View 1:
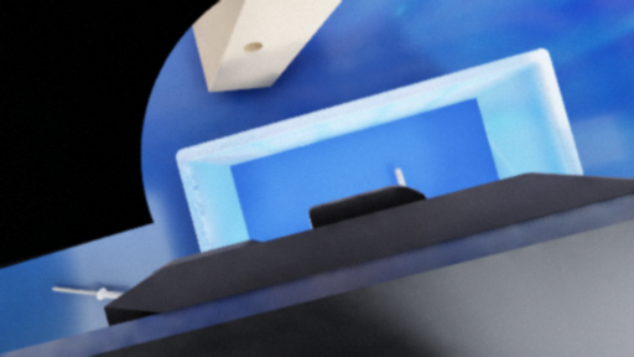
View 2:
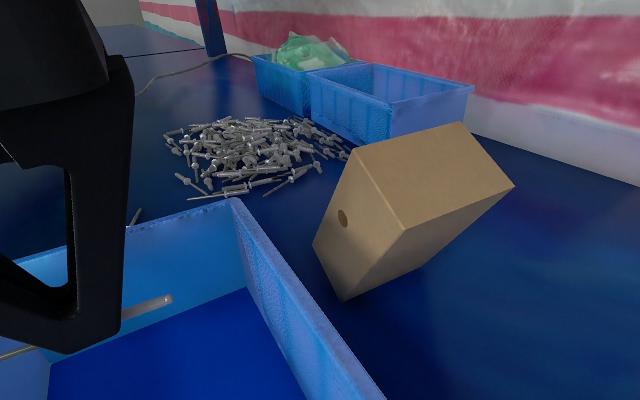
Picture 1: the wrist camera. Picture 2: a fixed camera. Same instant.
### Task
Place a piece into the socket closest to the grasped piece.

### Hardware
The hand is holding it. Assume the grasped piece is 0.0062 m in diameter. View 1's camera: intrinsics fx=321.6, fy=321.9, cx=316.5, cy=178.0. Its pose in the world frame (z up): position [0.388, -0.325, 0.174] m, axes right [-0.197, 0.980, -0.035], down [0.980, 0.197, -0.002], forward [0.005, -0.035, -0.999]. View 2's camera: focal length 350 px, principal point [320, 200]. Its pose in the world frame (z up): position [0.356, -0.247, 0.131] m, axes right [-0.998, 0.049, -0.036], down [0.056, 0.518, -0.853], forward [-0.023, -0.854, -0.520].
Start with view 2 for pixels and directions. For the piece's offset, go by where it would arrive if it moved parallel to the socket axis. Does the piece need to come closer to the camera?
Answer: No.

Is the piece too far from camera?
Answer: No

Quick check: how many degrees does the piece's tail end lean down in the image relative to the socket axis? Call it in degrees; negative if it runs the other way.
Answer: -0.9

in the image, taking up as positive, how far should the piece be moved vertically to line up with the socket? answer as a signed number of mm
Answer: +6 mm

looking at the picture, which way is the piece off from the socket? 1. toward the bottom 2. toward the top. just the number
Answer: 1
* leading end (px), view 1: [311, 211]
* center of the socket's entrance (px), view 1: [253, 47]
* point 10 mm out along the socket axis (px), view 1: [259, 72]
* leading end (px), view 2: [173, 297]
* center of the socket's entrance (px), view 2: [342, 218]
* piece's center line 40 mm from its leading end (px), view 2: [20, 351]
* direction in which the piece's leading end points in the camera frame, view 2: [0.88, -0.26, 0.40]
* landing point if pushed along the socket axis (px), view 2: [350, 232]
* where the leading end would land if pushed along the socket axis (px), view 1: [269, 46]
